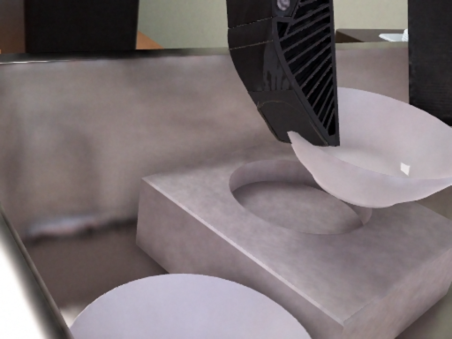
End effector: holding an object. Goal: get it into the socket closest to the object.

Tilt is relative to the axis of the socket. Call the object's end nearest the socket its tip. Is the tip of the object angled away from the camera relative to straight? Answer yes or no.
yes
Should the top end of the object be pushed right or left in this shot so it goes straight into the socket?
Left.
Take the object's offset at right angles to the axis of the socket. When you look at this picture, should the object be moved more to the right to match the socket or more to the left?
left
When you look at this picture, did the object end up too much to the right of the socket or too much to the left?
right
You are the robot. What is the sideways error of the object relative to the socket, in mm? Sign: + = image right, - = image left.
+20 mm
